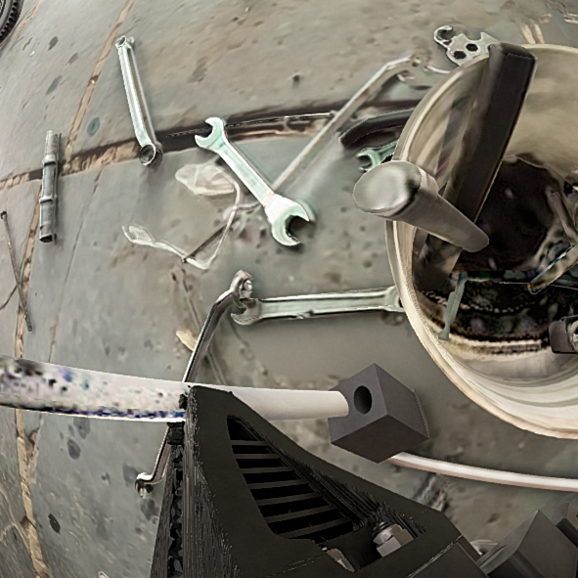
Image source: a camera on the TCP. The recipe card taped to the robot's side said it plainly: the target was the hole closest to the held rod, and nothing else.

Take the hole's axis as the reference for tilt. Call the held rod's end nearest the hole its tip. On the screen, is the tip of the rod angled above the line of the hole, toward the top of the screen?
Yes

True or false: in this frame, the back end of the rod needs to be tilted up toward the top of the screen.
True

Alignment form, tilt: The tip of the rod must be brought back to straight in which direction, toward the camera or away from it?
The tip must be brought back 17° toward the camera.

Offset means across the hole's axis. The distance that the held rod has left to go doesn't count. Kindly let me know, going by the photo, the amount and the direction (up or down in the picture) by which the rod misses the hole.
Down, 7 mm

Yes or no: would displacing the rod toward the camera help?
No

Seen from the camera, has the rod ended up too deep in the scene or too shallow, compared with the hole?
Too shallow

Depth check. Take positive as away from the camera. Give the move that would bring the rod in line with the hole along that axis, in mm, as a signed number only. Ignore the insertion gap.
+2
